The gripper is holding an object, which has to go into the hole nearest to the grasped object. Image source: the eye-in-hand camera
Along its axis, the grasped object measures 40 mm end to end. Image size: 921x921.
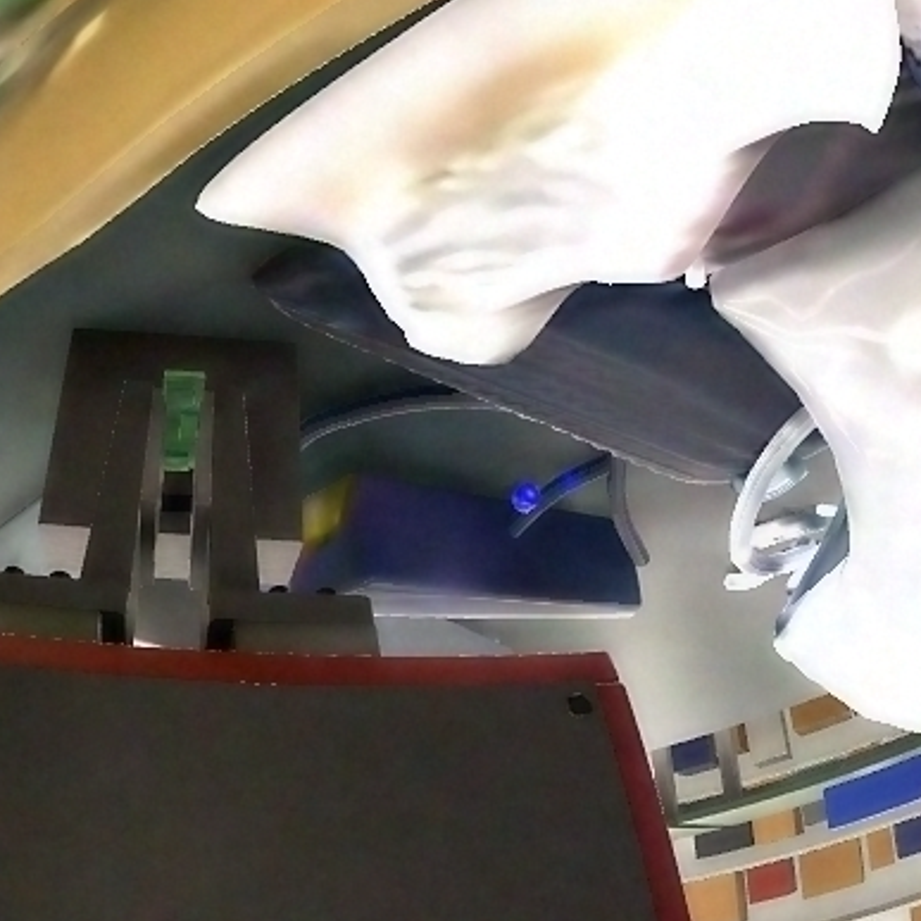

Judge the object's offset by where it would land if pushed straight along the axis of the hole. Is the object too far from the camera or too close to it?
Too far from the camera, by 1.7 mm.
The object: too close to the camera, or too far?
Too far
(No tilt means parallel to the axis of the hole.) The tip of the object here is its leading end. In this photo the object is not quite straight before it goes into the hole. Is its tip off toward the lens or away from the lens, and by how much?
Away from the lens, 3°
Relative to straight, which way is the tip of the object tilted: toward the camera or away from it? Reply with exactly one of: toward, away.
away
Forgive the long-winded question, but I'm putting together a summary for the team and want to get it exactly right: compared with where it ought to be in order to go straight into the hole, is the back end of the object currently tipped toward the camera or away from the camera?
Toward
